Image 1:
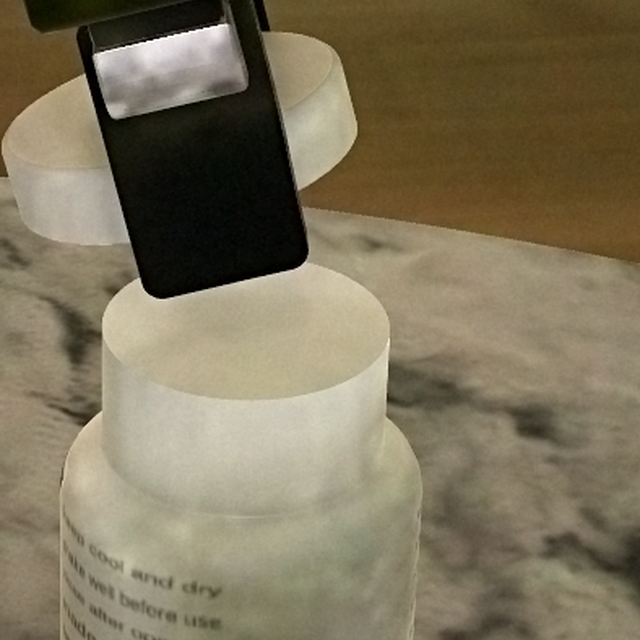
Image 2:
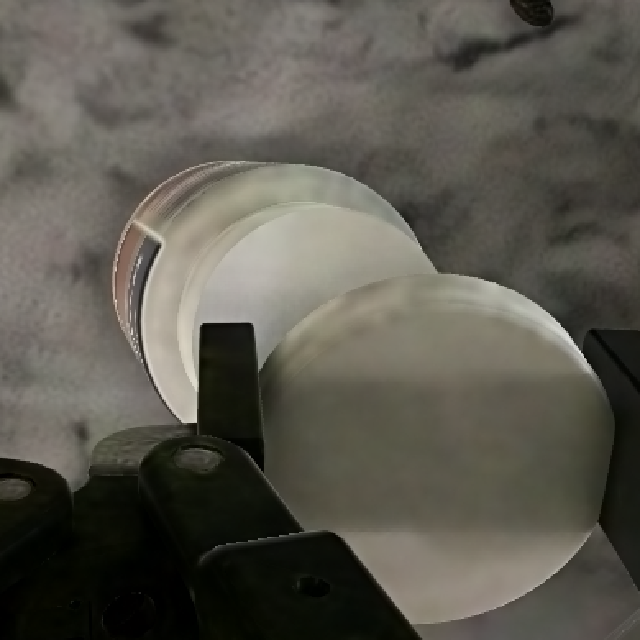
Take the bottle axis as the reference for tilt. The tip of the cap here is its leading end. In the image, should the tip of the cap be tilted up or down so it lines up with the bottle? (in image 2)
down
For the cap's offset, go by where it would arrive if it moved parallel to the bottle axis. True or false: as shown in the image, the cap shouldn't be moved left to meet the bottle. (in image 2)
False
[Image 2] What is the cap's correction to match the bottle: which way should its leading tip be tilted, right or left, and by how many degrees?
Left, 7 degrees
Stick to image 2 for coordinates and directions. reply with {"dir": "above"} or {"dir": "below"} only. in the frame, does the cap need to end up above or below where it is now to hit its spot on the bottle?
{"dir": "above"}
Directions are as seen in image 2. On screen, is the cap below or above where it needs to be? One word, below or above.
below
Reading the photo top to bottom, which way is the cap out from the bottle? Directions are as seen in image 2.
Toward the bottom
